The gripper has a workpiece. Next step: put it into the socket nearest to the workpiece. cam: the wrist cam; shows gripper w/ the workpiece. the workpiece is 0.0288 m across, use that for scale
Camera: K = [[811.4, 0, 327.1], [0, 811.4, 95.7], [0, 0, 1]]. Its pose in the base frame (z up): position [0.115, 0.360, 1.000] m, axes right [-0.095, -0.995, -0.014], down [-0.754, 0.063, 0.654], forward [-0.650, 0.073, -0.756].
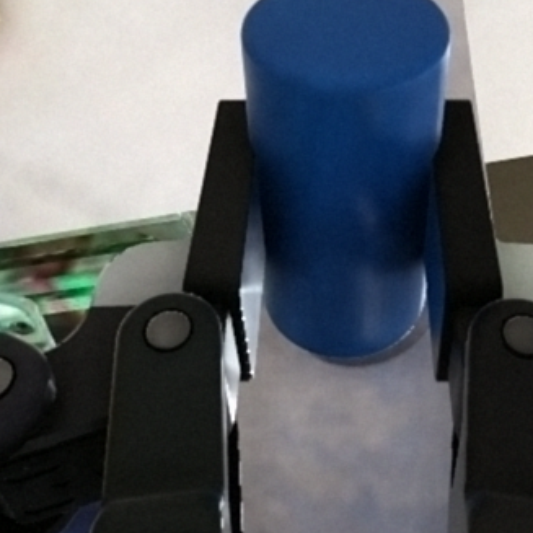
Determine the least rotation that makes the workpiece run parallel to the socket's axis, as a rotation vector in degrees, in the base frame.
[0, -3, 11]
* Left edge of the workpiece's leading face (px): [264, 307]
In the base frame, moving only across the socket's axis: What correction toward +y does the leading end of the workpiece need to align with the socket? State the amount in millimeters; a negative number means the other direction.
0
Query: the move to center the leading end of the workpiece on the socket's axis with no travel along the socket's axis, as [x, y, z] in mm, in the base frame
[0.0, -0.3, -11.7]
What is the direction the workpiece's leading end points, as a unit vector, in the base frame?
[-0.99, 0.09, 0.05]
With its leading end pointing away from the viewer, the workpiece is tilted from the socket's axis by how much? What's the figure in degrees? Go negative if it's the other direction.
-0.4
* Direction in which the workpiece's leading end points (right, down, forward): [0.01, 0.79, 0.61]
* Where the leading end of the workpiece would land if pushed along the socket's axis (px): [360, 345]
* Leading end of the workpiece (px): [343, 292]
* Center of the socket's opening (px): [361, 294]
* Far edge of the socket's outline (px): [342, 236]
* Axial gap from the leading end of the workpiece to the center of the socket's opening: 17 mm
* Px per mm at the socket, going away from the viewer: 4.1
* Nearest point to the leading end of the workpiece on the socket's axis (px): [345, 240]
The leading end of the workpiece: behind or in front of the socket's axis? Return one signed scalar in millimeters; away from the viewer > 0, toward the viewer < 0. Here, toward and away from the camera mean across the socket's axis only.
-11
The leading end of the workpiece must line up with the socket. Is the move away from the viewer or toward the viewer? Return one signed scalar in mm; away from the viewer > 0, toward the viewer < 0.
+11
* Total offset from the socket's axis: 12 mm
